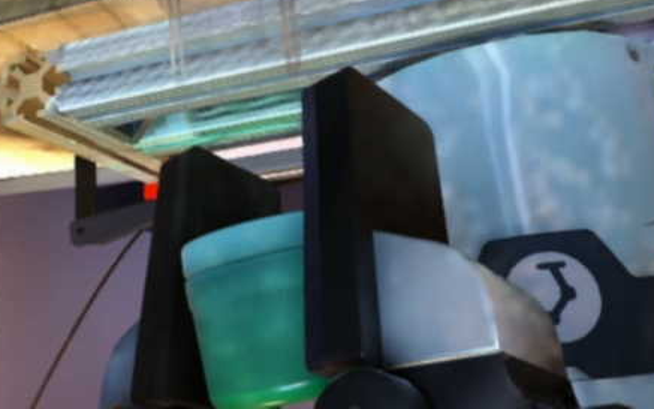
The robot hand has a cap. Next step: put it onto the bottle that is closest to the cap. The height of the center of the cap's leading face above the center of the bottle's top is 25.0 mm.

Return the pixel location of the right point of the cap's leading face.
(363, 212)
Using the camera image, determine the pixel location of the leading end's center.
(272, 231)
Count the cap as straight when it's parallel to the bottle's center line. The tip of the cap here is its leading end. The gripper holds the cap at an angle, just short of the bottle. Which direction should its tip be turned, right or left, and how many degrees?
Right, 6 degrees
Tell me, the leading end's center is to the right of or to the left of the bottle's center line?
right
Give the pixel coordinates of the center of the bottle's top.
(236, 72)
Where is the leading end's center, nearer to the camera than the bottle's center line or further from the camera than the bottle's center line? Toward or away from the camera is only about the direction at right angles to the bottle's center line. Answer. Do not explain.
nearer
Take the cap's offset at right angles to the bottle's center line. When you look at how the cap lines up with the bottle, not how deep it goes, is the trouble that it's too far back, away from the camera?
No
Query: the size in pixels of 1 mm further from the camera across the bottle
2.5
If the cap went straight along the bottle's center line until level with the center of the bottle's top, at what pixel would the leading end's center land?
(255, 65)
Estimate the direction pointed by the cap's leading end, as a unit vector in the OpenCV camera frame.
[-0.20, -0.92, 0.34]
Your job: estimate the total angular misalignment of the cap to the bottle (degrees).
6°
